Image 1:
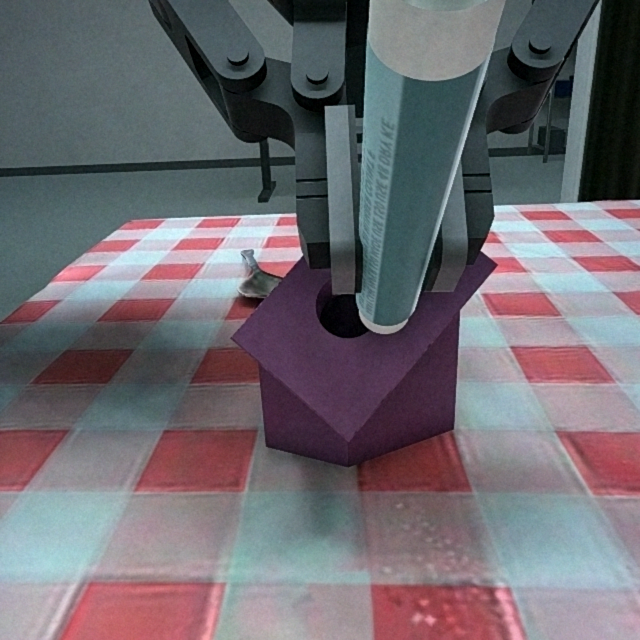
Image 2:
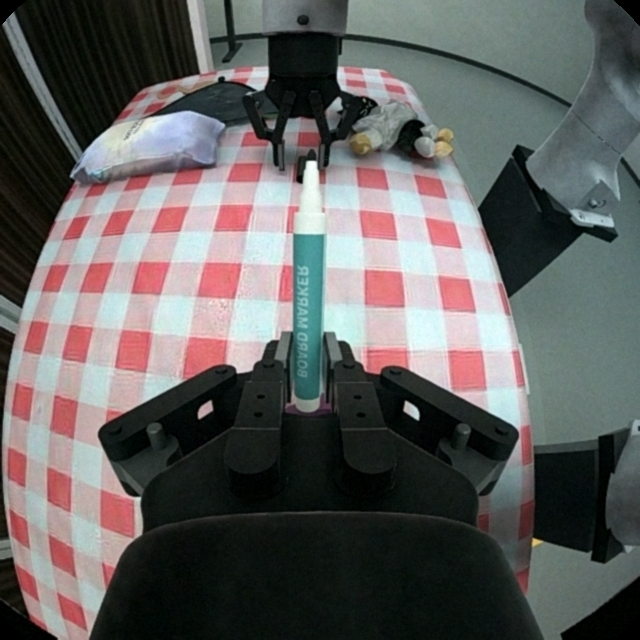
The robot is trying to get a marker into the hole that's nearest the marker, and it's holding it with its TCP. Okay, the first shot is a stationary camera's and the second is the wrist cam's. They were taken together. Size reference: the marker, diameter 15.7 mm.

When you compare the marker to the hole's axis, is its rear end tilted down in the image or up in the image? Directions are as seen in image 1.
up
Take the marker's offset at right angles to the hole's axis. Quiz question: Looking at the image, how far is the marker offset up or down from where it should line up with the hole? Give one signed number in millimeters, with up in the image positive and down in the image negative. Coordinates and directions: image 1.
-2.2 mm
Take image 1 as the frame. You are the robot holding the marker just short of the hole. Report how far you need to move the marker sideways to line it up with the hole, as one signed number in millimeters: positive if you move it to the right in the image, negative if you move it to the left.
-9.9 mm
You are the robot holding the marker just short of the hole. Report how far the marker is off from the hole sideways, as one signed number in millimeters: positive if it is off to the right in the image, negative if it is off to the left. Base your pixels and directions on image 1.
+9.9 mm
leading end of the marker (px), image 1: (384, 311)
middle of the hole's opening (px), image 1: (347, 306)
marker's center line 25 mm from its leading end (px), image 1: (390, 273)
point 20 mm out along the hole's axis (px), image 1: (348, 294)
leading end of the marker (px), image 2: (307, 406)
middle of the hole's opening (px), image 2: (324, 415)
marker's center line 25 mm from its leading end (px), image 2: (307, 369)
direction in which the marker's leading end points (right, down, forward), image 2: [-0.03, 0.94, 0.35]
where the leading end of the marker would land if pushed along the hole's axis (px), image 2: (307, 413)
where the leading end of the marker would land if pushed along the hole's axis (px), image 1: (382, 313)
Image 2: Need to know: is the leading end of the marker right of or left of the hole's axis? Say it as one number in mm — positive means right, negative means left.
-10.0
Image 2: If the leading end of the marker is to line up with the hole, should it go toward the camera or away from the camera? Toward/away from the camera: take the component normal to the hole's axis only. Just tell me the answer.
toward
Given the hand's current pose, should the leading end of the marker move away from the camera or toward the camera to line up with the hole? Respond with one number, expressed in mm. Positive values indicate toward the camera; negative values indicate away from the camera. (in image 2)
2.1
